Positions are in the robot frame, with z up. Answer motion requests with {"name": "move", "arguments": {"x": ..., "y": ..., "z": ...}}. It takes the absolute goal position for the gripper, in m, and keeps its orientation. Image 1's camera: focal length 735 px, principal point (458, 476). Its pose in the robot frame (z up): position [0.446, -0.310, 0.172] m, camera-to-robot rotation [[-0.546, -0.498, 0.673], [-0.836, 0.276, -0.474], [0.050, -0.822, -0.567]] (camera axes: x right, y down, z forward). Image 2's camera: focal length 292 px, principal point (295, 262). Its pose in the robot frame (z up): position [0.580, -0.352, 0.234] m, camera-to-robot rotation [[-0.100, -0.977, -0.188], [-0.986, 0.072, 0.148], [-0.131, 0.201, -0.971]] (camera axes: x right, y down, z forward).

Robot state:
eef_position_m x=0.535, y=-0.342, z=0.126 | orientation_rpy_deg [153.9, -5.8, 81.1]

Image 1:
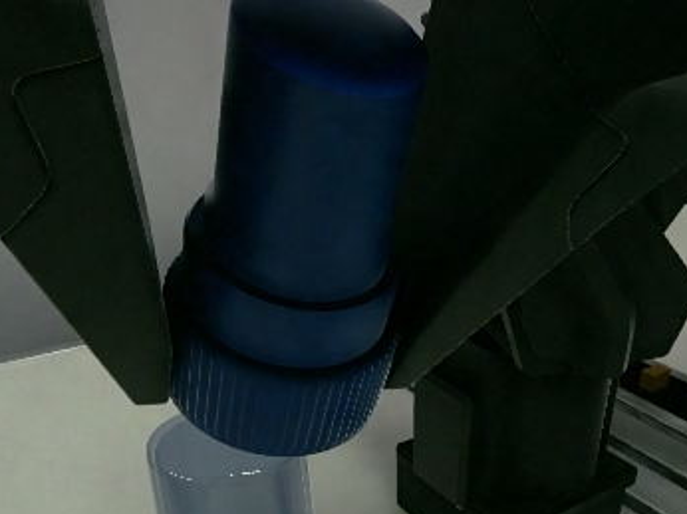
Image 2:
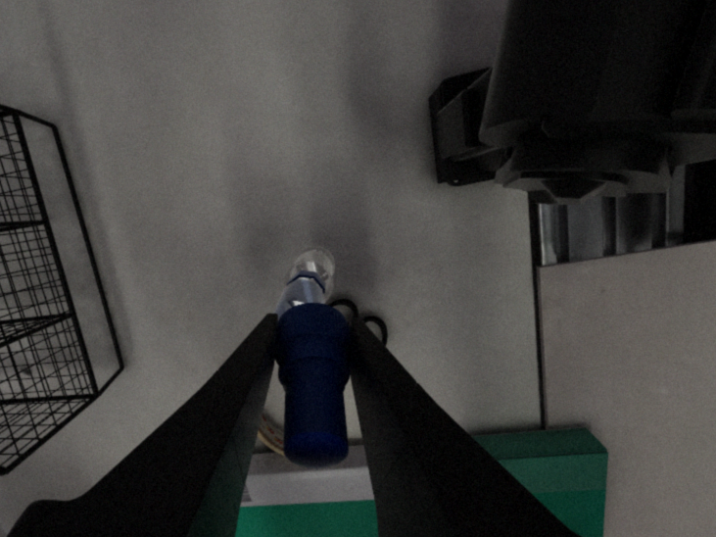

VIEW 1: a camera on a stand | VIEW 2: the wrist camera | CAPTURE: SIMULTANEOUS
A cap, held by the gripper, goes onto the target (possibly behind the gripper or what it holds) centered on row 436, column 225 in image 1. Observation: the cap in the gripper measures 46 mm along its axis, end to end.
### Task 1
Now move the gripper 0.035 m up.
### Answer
{"name": "move", "arguments": {"x": 0.535, "y": -0.342, "z": 0.161}}
